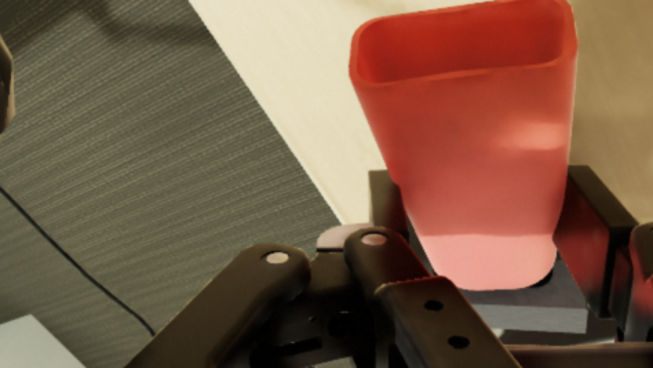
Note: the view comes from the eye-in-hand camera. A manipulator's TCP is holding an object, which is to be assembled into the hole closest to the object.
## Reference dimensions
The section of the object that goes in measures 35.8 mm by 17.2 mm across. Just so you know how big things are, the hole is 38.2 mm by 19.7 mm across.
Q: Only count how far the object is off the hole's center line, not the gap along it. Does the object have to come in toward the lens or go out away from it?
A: out
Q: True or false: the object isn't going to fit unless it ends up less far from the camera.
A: False
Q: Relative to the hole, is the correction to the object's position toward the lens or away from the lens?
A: Away from the lens
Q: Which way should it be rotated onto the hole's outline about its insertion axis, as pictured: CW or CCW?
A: CW
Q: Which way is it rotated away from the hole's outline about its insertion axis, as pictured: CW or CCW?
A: CCW
